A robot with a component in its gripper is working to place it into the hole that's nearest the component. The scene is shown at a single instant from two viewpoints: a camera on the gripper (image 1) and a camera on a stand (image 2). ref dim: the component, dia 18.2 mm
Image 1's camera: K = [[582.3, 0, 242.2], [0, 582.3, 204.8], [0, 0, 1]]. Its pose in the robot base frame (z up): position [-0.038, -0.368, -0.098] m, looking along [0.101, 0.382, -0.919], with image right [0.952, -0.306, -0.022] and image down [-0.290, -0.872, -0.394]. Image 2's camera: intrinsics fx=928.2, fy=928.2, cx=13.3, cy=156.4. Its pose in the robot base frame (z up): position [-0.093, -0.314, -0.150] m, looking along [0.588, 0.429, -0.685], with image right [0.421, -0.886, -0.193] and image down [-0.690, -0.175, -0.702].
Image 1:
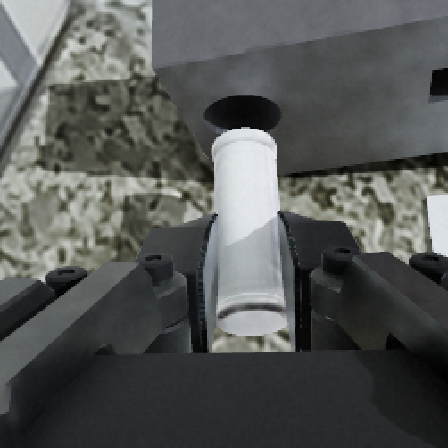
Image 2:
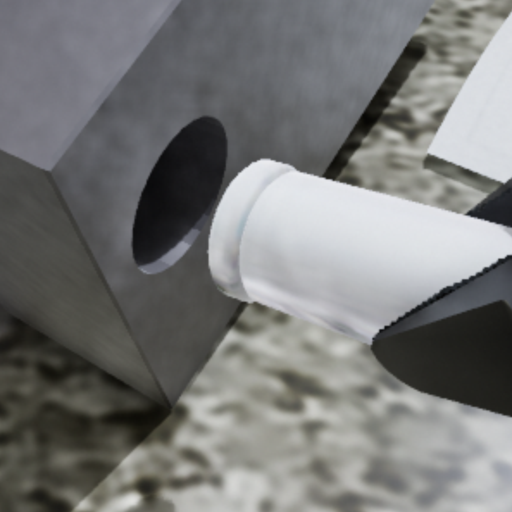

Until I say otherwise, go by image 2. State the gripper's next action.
Tilt the component's back end 6 deg toward the bottom of the picture and 8 deg further from the camera, pivoting on its leading end. Then push it straight in.
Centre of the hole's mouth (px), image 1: (242, 117)
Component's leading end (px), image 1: (243, 147)
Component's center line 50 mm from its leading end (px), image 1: (252, 310)
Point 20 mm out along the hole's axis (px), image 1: (245, 178)
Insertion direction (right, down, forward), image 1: [-0.05, -0.92, 0.39]
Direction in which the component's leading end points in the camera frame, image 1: [-0.04, -0.84, 0.54]
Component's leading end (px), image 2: (246, 226)
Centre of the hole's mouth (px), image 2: (181, 196)
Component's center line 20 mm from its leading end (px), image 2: (397, 275)
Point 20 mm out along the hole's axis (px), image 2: (319, 257)
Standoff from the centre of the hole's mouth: 9.8 mm
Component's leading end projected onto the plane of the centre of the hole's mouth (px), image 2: (182, 198)
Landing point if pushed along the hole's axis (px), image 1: (242, 118)
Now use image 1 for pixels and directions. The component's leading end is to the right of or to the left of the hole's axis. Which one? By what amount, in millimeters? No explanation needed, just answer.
0.0 mm
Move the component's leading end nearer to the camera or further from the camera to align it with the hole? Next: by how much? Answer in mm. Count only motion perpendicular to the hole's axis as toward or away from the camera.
Nearer, 0.4 mm
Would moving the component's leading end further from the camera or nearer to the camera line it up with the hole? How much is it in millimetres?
Nearer, 0.4 mm
